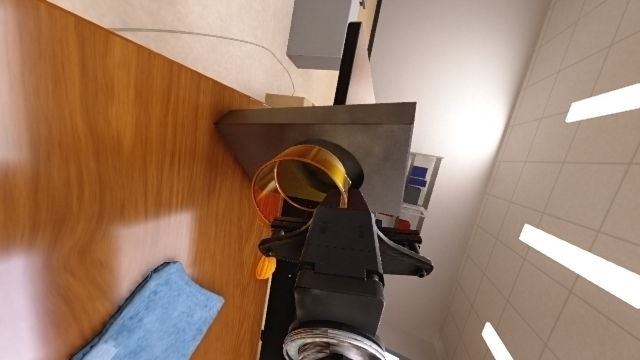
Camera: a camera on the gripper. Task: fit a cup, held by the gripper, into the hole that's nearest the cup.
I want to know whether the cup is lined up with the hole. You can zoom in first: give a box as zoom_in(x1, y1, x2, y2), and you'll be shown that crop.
zoom_in(260, 90, 410, 240)
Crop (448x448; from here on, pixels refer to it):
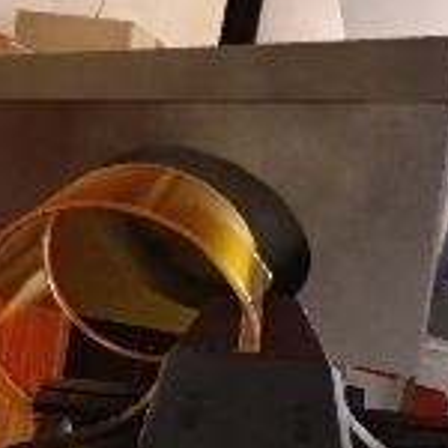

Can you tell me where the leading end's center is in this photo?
(149, 270)

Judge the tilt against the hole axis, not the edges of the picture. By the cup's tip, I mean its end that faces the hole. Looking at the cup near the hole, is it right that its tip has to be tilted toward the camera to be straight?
Yes

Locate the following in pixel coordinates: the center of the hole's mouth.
(193, 242)

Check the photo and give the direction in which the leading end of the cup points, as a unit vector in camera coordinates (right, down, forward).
[0.22, -0.49, 0.85]

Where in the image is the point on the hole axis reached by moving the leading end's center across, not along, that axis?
(172, 284)

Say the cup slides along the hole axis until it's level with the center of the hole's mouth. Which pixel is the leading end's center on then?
(171, 228)

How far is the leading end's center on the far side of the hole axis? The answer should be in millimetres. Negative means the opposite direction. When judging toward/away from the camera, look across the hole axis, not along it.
-1.1

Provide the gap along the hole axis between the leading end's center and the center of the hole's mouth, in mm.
21.2

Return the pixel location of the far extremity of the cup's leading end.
(112, 346)
